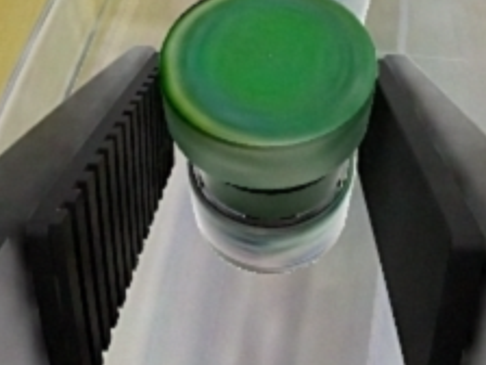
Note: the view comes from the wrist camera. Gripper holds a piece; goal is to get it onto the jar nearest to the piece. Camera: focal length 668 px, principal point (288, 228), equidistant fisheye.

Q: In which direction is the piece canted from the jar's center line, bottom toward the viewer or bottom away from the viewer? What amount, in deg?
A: 0 deg
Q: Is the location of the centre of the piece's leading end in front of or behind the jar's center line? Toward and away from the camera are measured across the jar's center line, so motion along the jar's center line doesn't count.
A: In front
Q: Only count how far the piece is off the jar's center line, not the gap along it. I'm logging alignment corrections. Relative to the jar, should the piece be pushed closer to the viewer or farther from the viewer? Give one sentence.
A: It should be pushed farther from the viewer.
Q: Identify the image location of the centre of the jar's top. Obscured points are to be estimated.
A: (270, 127)
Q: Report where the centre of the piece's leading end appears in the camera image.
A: (267, 101)
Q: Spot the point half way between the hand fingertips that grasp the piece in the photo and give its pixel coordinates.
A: (267, 111)
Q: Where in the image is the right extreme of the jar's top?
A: (348, 127)
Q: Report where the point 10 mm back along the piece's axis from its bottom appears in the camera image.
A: (268, 61)
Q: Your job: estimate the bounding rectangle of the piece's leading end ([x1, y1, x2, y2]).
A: [165, 27, 369, 190]
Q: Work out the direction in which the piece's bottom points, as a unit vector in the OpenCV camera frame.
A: [-0.03, 0.44, 0.90]
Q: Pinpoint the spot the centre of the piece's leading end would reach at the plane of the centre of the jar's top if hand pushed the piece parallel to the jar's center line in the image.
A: (267, 139)
